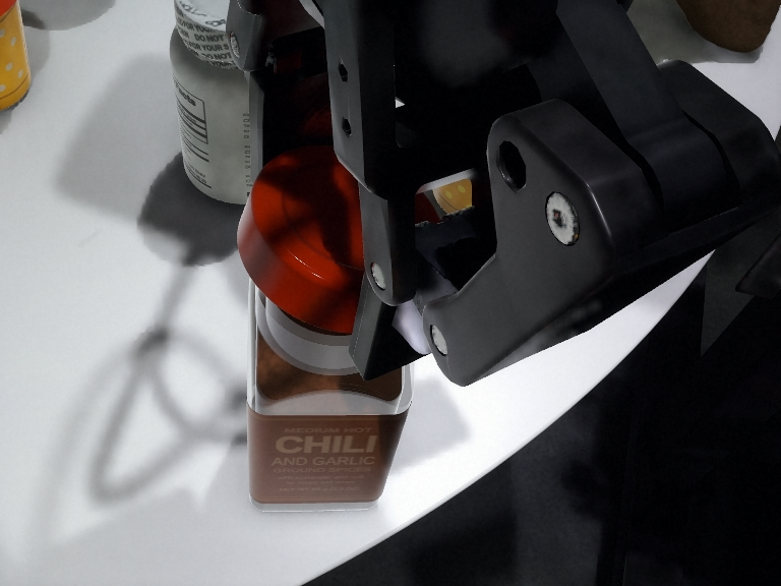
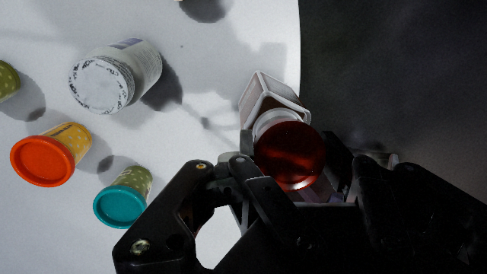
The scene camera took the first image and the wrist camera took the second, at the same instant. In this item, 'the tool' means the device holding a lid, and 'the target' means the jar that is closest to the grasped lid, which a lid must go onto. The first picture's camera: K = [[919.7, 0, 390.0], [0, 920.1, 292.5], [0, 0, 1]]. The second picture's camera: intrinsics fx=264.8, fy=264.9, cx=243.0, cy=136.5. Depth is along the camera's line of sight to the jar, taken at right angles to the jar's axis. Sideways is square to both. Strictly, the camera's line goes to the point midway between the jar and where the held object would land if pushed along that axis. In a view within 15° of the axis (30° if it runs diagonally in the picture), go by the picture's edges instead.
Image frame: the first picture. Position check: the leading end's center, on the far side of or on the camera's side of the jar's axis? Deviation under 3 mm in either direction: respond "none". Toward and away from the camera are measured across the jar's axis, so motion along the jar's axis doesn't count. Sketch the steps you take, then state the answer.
The first picture: leading end at (334, 254), jar at (336, 275)
The second picture: leading end at (285, 152), jar at (281, 141)
Let g be the gap along the axis, d the offset away from the first picture's camera, and s the offset to the right in the first picture
s ≈ -1.2 mm
In the first picture it looks 4.5 mm out along the axis: 0.56 g + 0.83 d = 4.5
In the second picture it looks 7.1 mm out along the axis: 0.48 g - 0.73 d - 0.48 s = 7.1
Solving: g = 10.8 mm, d = -1.9 mm
Final answer: none

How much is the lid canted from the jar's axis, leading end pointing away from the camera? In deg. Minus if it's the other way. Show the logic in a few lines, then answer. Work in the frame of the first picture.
Leading end at (334, 254)
10 mm back along its center line: (348, 225)
If it were straight, that would be at (337, 228)
The difference has a component of 5.5 px away from the camera
At about 3.7 px/mm, that's 5.5 / 3.7 = 1.5 mm
Its tail end leans asin(1.5 / 10) = 9° that way, so its leading end points towards the camera
Final answer: -9

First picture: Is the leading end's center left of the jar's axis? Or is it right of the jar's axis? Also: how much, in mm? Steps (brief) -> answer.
Leading end at (334, 254), jar at (336, 275)
Gap along the axis ≈ 10.7 mm
Pushed straight on, it lands at (330, 280)
Its miss has a component of 5.2 px left
Scale that way ≈ 4.26 px/mm
Offset = 5.2 / 4.26 = 1.2 mm
Final answer: 1.2 mm left
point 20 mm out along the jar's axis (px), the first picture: (343, 224)
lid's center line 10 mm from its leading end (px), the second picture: (289, 156)
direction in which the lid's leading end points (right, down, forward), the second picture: [-0.04, -0.18, 0.98]
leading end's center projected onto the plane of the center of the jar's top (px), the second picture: (282, 144)
